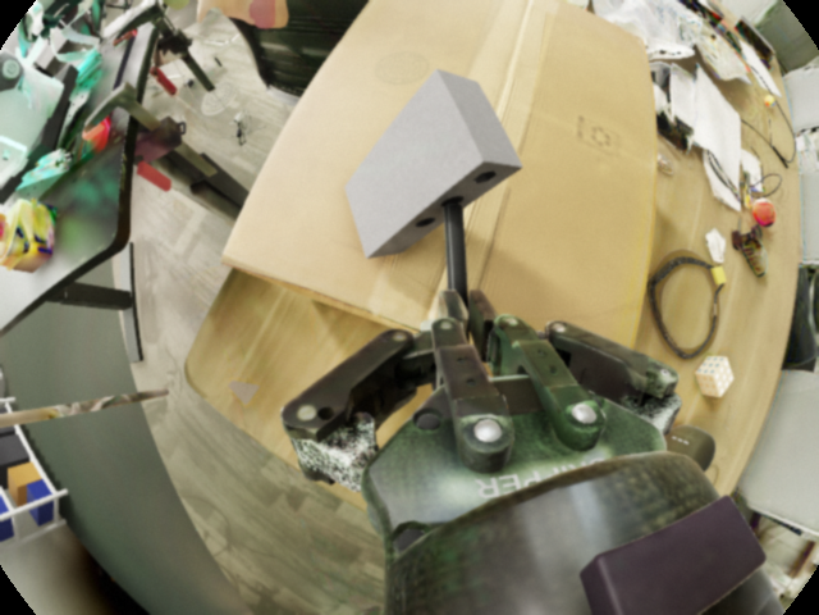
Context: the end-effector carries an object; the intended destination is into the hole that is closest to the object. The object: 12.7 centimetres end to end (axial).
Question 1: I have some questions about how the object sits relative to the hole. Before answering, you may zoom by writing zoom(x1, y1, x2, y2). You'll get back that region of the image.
zoom(380, 160, 510, 290)
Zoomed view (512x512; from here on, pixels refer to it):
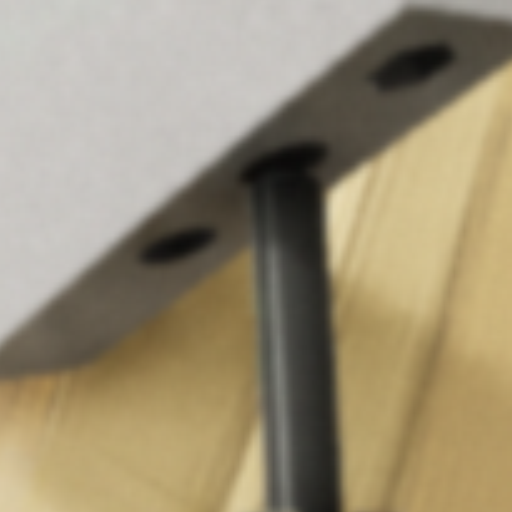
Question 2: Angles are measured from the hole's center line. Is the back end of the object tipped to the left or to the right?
left
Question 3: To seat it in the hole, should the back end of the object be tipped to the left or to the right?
right
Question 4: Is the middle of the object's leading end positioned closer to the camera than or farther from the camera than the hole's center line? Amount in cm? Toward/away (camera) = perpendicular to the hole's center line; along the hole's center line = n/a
0.21 cm farther
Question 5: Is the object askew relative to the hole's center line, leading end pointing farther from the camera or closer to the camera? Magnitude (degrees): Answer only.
1° closer
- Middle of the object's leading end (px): (286, 177)
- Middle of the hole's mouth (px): (283, 164)
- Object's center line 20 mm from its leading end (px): (295, 319)
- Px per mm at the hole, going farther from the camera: 2.4
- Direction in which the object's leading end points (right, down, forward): [-0.04, -1.00, 0.00]
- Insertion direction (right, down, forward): [-0.31, -0.95, 0.08]
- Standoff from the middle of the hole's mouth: 0.11 cm
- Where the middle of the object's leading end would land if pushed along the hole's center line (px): (283, 170)
